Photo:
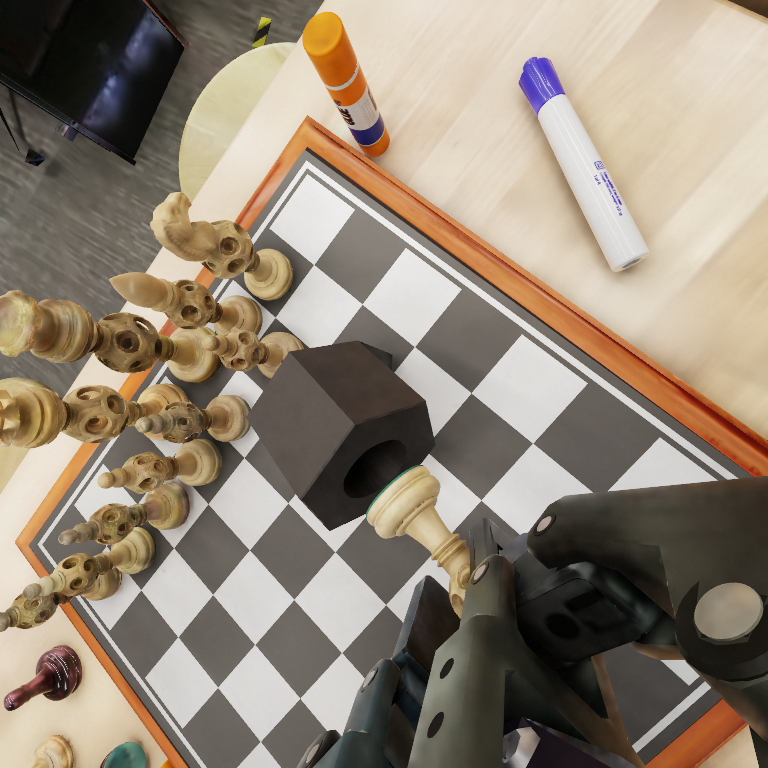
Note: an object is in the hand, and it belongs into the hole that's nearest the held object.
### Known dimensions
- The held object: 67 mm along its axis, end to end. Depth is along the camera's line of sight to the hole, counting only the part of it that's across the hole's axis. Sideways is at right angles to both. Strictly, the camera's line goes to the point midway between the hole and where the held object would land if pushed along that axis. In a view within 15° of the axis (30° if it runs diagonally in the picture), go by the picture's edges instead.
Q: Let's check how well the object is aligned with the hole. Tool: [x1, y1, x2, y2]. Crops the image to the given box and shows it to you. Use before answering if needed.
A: [270, 330, 510, 570]
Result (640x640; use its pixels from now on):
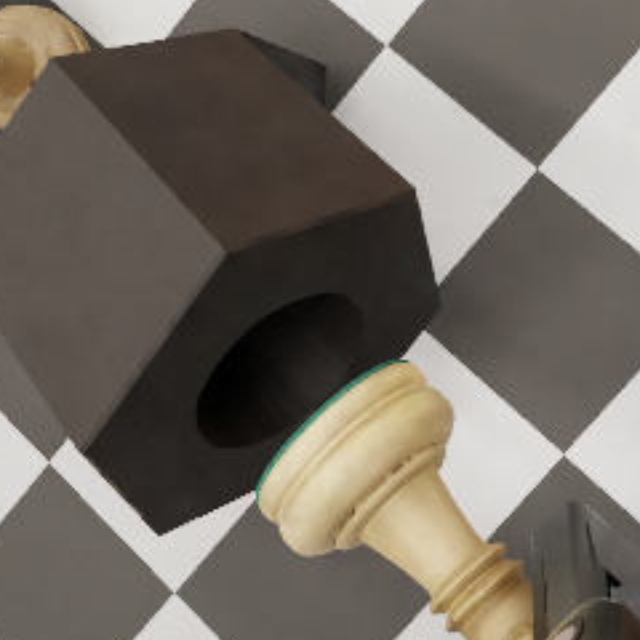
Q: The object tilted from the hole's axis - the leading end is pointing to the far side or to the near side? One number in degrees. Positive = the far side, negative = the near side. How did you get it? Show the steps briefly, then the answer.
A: If it were straight, the object would be seen about 66° from end-on
It's seen about 75° from end-on
Its tail end leans 75 - 66 = 9° to the far side, so its leading end points to the near side
So: -9
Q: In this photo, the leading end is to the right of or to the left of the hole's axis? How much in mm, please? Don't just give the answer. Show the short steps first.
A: Leading end at (334, 430), hole at (284, 371)
Gap along the axis ≈ 11.8 mm
Pushed straight in, it lands at (282, 369)
Its miss has a component of 0.7 px left
Scale that way ≈ 7.31 px/mm
Offset = 0.7 / 7.31 = 0.1 mm
So: 0.1 mm left
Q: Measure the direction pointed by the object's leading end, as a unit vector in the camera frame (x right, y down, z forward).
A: [-0.64, -0.62, 0.46]
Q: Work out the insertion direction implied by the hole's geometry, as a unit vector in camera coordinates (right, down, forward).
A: [-0.59, -0.55, 0.59]
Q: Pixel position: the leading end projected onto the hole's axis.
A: (336, 431)
